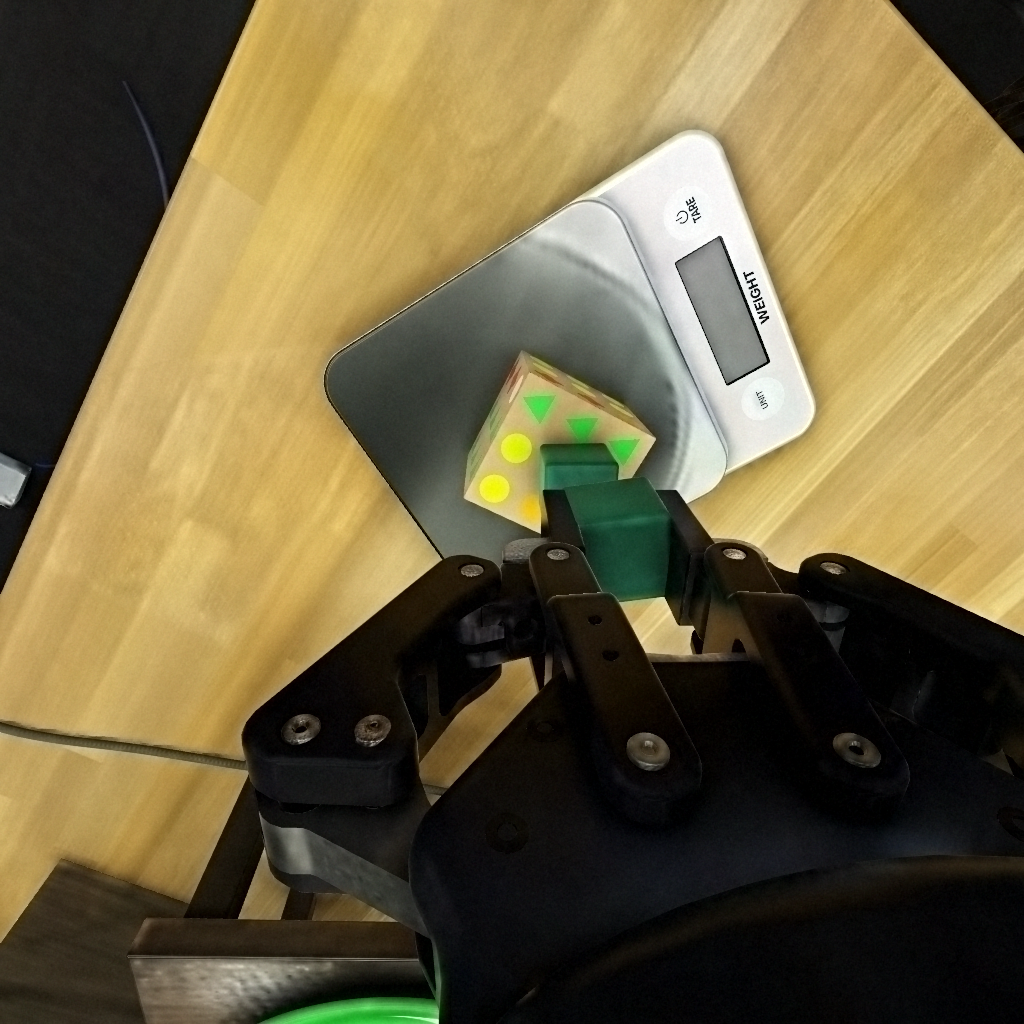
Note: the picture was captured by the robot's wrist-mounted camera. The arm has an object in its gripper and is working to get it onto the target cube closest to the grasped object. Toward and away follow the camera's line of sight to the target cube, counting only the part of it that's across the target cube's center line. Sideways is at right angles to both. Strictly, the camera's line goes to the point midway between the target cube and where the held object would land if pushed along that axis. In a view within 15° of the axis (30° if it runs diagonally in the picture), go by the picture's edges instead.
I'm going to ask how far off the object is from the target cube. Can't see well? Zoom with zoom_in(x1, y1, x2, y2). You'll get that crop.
zoom_in(520, 350, 760, 590)
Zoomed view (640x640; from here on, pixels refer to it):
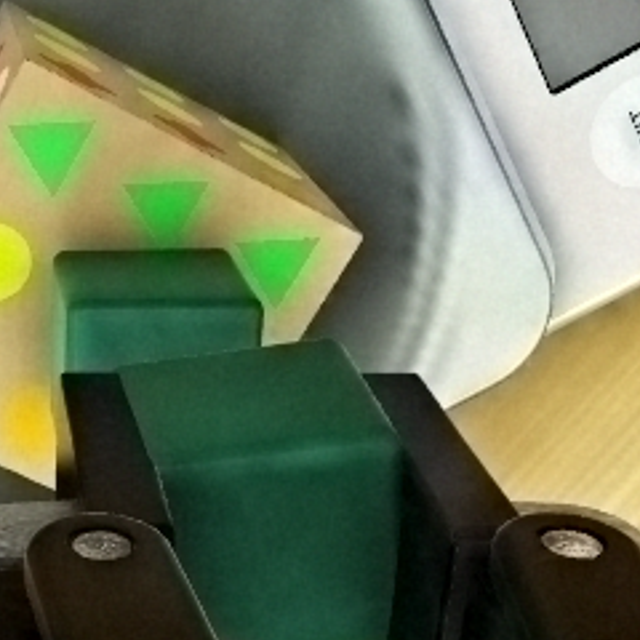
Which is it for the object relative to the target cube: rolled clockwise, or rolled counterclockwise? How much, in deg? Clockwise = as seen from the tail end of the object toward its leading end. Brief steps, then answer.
Across its leading end, its midline runs from (115, 466) to (344, 436)
Matched to the target cube, that would run from (114, 452) to (343, 450)
So it's rolled about 8° counterclockwise
=> Counterclockwise, 8 deg
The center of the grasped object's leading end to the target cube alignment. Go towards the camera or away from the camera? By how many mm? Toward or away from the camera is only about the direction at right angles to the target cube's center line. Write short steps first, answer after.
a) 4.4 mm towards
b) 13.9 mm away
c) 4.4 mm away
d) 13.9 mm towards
Leading end at (229, 451), target cube at (163, 396)
Gap along the axis ≈ 30.8 mm
Pushed straight on, it lands at (185, 353)
Its miss has a component of 31.2 px towards the camera
Scale that way ≈ 7.07 px/mm
Offset = 31.2 / 7.07 = 4.4 mm
=> c
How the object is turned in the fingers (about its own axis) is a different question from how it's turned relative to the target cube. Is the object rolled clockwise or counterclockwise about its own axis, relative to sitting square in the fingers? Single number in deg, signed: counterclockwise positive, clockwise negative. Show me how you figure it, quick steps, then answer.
Across its leading end, its midline runs from (115, 466) to (344, 436)
Square in the fingers, that would run from (114, 451) to (343, 451)
So it's rolled about 8° counterclockwise
=> 8
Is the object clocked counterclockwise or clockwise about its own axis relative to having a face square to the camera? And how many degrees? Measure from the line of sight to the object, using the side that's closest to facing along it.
Clockwise, 15 deg
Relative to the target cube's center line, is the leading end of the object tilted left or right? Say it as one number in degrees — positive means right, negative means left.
1
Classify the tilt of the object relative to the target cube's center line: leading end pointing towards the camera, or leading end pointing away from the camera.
Towards
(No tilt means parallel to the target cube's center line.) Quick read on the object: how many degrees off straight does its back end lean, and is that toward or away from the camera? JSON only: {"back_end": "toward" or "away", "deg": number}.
{"back_end": "away", "deg": 2}
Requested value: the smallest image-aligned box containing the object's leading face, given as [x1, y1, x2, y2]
[103, 330, 348, 564]
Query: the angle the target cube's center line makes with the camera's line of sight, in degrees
24 deg
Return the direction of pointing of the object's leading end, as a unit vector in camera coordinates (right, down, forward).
[-0.02, -0.43, 0.90]
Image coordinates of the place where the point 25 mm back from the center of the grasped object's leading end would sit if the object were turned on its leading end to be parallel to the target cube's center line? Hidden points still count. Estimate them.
(276, 557)
